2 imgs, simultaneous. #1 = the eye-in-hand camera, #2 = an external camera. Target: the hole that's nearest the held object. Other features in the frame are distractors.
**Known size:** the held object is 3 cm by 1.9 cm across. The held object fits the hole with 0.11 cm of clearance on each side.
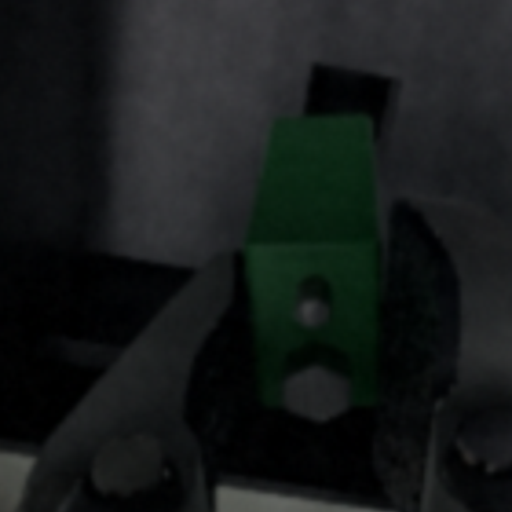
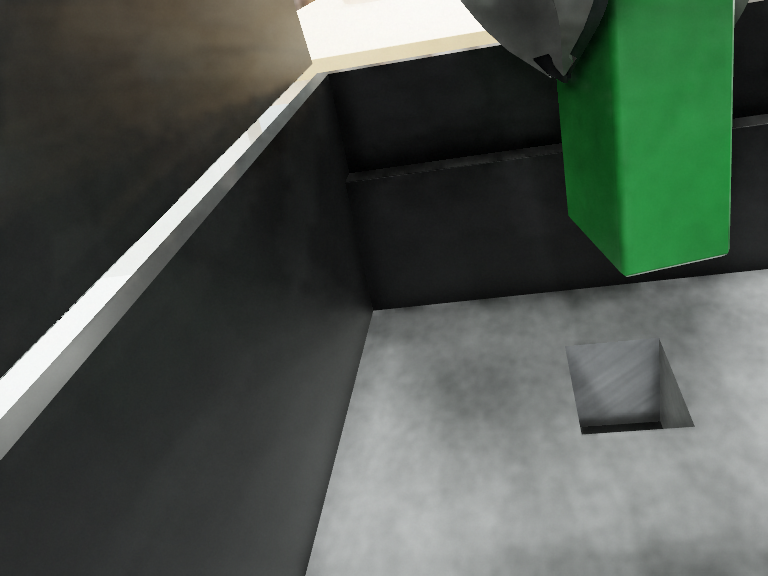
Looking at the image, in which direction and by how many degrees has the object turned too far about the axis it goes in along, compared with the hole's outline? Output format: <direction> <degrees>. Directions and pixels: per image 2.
counterclockwise 12.2

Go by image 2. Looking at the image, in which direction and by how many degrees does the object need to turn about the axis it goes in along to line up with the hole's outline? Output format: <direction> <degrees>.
clockwise 12.2

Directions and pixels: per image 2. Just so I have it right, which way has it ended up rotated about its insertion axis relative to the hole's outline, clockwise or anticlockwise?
Anticlockwise

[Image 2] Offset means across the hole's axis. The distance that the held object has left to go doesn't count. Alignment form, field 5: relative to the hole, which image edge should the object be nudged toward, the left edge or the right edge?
Left edge

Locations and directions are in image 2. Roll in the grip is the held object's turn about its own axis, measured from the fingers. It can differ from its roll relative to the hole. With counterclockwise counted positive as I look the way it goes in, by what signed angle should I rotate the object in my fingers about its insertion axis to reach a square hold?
-1.5°

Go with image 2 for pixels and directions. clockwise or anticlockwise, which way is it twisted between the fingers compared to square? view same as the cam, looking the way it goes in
anticlockwise

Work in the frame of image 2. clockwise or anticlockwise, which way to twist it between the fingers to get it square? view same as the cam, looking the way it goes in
clockwise

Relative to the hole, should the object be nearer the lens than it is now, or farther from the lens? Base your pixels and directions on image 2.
Farther

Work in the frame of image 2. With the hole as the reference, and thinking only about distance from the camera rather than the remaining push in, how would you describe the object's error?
Closer to the camera than the target

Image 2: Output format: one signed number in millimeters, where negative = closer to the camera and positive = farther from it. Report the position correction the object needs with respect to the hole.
1.4
